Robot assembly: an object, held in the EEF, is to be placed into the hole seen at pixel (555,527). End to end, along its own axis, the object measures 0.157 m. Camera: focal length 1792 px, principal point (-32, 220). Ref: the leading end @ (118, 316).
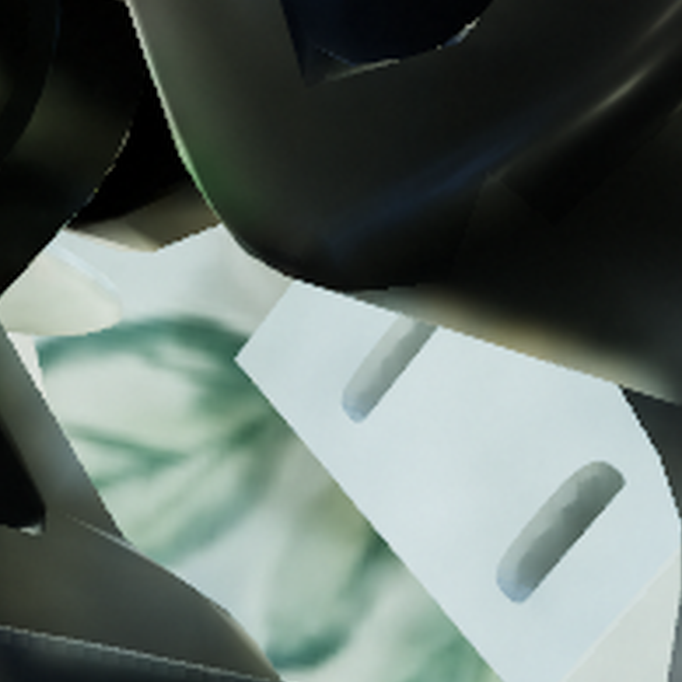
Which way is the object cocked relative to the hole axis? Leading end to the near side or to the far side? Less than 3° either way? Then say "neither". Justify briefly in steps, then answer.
If it were straight, the object would be seen about 49° from end-on
It's seen about 64° from end-on
Its back end leans 64 - 49 = 15° to the far side, so its leading end points to the near side
Final answer: near side

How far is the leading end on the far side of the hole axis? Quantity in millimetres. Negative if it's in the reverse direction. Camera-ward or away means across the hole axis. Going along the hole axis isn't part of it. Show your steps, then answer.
Leading end at (118, 316), hole at (555, 527)
Gap along the axis ≈ 48.4 mm
Pushed straight in, it lands at (490, 466)
Its miss has a component of 82.7 px to the far side
Scale that way ≈ 9.56 px/mm
Offset = 82.7 / 9.56 = 8.7 mm
Final answer: 8.7

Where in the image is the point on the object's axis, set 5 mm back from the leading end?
(62, 296)

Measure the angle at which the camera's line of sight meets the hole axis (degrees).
35

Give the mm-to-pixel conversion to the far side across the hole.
10.0

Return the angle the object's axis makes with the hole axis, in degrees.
15
